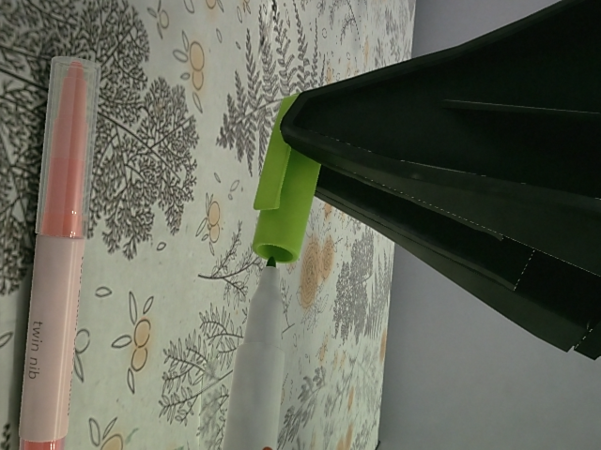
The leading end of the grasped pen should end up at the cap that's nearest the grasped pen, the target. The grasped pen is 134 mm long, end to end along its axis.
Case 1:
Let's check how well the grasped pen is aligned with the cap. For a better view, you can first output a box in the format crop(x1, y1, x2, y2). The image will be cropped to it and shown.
crop(180, 200, 350, 370)
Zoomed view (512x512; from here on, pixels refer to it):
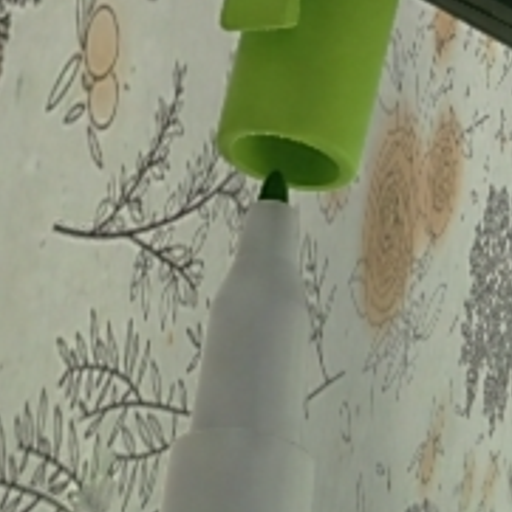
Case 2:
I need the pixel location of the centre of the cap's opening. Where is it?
(285, 159)
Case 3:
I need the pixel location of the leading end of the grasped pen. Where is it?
(276, 170)
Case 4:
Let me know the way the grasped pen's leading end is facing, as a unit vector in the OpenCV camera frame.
[0.08, -0.82, 0.57]
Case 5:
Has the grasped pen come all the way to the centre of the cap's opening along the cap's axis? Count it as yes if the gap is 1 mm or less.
yes
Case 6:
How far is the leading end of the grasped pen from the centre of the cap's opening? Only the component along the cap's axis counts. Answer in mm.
0 mm
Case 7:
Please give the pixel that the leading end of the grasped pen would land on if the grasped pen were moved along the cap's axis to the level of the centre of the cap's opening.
(278, 165)
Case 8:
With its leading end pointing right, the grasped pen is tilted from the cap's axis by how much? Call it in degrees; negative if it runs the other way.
-6
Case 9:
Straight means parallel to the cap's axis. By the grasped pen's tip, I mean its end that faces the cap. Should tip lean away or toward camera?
toward
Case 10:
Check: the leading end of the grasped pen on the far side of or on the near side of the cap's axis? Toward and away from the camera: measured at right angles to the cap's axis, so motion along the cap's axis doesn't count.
far side
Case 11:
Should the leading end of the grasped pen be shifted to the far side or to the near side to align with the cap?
near side
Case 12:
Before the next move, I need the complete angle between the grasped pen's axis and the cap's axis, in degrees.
12°
